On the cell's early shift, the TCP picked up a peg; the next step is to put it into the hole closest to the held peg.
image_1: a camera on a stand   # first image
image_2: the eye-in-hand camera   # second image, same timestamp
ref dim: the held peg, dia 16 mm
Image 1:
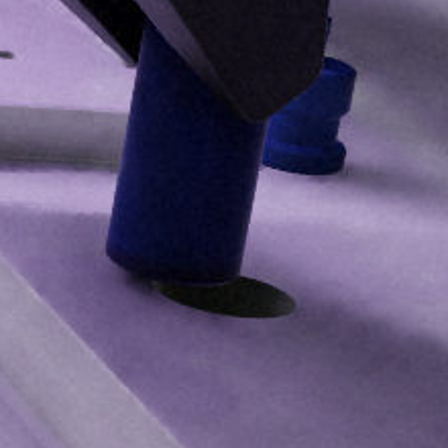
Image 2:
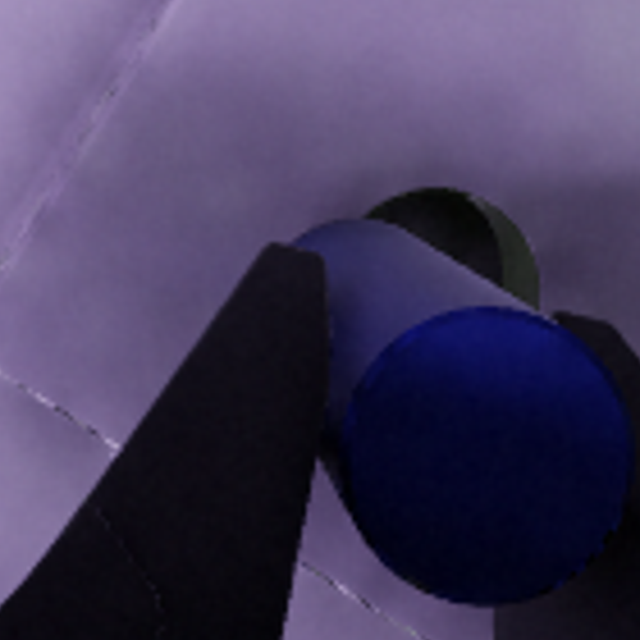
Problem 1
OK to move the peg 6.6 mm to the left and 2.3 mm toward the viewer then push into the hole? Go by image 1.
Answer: No. That move goes the wrong way. Move the peg 6.6 mm to the right and 2.3 mm toward the viewer. Then slide it straight in.
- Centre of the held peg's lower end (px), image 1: [171, 264]
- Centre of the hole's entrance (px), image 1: [224, 292]
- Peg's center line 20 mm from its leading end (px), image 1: [201, 102]
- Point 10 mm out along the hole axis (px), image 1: [239, 211]
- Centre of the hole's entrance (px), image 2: [436, 293]
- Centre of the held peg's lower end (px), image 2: [355, 317]
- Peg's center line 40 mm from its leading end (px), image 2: [455, 422]
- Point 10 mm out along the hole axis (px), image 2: [460, 311]
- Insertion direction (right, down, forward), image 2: [-0.03, 0.02, 1.00]
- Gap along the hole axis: 1.6 mm
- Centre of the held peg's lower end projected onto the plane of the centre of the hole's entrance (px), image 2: [352, 314]
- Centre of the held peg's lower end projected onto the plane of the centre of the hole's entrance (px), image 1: [169, 277]
